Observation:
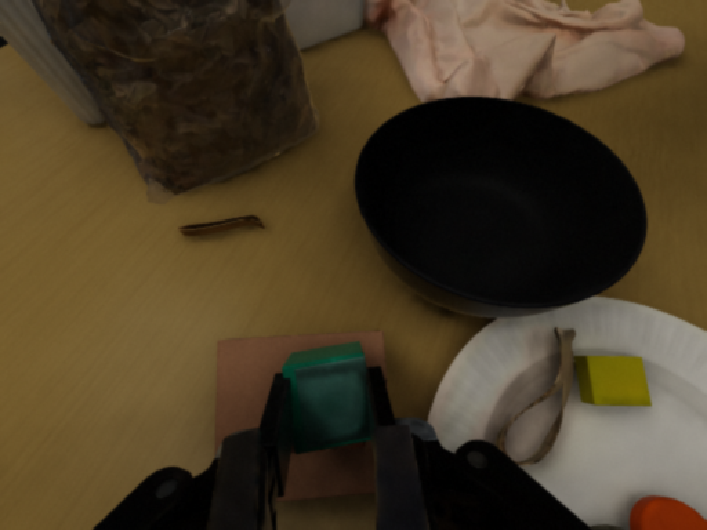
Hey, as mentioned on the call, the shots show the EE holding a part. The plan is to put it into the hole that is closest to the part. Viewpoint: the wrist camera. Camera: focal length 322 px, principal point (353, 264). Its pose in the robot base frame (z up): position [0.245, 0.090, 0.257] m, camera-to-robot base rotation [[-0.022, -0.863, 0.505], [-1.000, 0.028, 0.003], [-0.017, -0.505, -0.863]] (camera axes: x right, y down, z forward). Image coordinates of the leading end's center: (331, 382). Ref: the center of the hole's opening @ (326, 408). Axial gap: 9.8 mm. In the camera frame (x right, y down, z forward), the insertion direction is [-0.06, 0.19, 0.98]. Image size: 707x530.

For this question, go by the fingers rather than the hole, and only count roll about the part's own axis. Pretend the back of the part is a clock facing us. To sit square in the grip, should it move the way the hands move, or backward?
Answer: It should move the way the hands move, 5°.
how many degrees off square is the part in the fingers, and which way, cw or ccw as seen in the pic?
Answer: 5° ccw
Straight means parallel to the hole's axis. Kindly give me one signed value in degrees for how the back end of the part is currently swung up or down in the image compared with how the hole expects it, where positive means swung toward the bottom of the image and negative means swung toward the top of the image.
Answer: +9°
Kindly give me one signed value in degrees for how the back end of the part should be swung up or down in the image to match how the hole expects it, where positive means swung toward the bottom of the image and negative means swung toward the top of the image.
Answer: -9°
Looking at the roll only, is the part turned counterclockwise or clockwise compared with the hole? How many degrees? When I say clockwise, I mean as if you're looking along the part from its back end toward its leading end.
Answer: counterclockwise, 7 deg
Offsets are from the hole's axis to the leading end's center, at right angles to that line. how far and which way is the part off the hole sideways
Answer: 2.4 mm right
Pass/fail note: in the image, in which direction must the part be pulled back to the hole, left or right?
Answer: Left
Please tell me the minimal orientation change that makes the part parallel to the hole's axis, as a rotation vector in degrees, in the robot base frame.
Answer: [1, 9, 1]
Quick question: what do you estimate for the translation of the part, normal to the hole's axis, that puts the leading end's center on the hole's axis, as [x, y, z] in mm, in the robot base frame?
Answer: [-12.8, 2.8, -4.3]
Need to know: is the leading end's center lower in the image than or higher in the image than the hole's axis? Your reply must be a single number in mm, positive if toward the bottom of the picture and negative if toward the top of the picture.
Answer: -13.5
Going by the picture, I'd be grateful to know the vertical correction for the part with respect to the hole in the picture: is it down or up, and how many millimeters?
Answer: Down, 13.5 mm
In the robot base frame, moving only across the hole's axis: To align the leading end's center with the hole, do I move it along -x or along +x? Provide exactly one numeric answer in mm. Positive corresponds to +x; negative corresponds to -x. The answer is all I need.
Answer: -12.8
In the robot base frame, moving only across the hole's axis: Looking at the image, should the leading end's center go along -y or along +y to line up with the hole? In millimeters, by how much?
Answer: +y, 2.8 mm
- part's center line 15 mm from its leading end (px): (330, 394)
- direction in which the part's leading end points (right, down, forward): [-0.04, 0.04, 1.00]
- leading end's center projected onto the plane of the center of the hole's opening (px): (331, 379)
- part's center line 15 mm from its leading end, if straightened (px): (331, 388)
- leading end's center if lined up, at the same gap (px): (325, 413)
